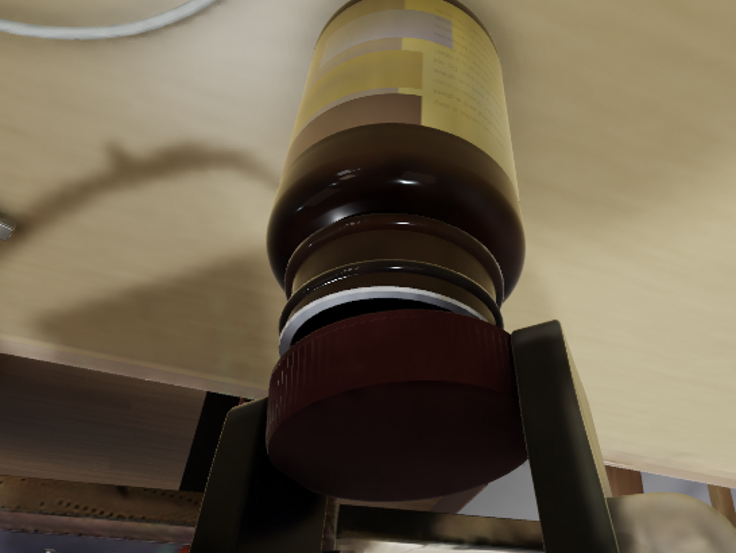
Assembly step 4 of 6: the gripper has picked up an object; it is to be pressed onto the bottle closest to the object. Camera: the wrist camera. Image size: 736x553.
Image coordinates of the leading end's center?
(404, 388)
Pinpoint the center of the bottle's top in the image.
(391, 361)
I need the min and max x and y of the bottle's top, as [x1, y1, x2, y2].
[277, 289, 502, 415]
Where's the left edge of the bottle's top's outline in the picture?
(277, 357)
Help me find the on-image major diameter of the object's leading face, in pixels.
263
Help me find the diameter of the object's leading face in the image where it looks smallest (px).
137
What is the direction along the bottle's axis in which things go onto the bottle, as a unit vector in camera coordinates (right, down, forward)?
[-0.01, -0.75, 0.66]
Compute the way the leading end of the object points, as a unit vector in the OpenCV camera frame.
[-0.09, -0.76, 0.65]
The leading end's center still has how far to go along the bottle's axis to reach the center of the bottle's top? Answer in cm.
0.3 cm
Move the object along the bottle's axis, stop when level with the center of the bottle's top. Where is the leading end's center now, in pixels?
(404, 371)
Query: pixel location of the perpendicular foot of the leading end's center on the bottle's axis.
(390, 378)
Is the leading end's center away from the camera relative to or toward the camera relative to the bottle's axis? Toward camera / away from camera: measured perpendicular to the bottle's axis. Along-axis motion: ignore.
away
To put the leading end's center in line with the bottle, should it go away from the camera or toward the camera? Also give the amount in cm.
0.3 cm toward
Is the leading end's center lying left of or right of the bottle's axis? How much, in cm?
0.2 cm right
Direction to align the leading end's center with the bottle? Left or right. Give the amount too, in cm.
0.2 cm left
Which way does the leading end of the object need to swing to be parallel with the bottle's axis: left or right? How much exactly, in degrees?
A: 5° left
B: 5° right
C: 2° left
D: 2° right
B
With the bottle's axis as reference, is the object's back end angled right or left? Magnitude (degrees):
5° right
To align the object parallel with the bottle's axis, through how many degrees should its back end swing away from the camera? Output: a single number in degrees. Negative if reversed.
0
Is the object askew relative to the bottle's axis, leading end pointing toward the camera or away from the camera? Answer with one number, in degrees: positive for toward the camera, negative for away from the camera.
0
